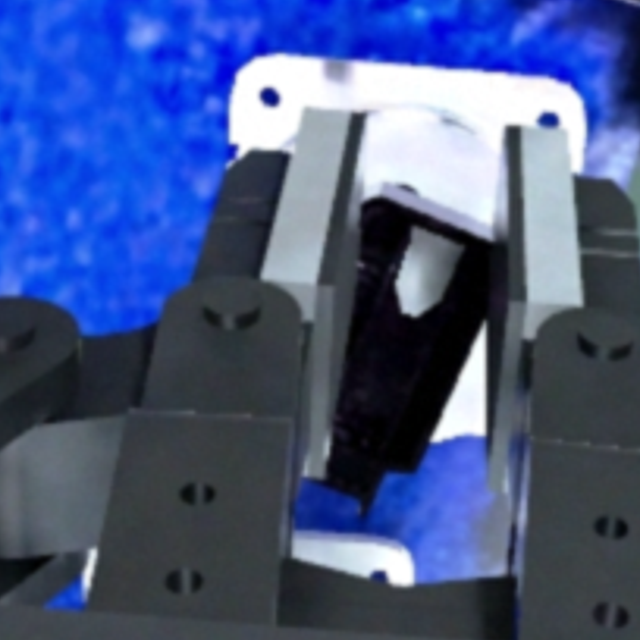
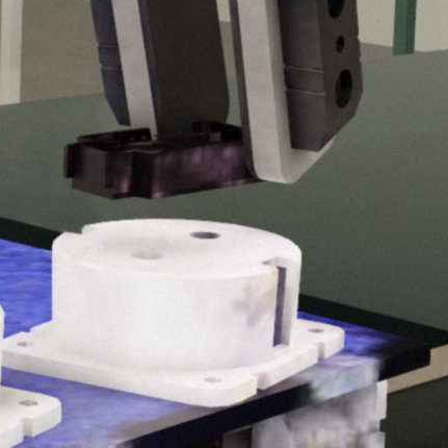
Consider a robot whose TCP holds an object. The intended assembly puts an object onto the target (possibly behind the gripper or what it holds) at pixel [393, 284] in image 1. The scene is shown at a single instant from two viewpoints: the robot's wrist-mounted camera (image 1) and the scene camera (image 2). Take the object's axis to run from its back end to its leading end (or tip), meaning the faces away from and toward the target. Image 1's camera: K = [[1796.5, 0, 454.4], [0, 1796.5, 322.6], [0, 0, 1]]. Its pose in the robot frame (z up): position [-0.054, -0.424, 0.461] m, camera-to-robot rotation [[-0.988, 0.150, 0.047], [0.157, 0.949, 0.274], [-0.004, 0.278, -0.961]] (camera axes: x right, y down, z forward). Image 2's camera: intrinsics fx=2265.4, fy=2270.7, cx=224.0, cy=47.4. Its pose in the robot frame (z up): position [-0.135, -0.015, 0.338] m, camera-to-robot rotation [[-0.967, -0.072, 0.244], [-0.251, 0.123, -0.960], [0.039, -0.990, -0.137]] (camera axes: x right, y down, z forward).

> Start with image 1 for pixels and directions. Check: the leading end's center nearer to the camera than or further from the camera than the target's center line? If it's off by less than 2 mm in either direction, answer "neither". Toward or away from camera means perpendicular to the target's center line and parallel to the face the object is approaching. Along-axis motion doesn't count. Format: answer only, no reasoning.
further
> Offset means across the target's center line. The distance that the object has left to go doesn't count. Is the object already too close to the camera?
No
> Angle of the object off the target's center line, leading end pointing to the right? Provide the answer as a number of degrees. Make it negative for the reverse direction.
0
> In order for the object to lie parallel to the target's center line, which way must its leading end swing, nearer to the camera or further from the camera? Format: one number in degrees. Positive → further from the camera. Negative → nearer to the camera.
1
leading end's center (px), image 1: (384, 336)
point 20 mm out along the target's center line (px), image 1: (386, 332)
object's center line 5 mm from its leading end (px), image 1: (382, 350)
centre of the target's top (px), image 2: (177, 245)
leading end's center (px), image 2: (168, 181)
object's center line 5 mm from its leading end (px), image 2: (169, 151)
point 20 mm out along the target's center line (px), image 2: (181, 126)
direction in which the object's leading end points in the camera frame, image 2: [-0.04, 0.99, 0.15]
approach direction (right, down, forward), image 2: [-0.04, 0.99, 0.14]
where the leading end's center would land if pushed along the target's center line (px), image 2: (165, 248)
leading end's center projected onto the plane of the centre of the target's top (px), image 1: (388, 309)
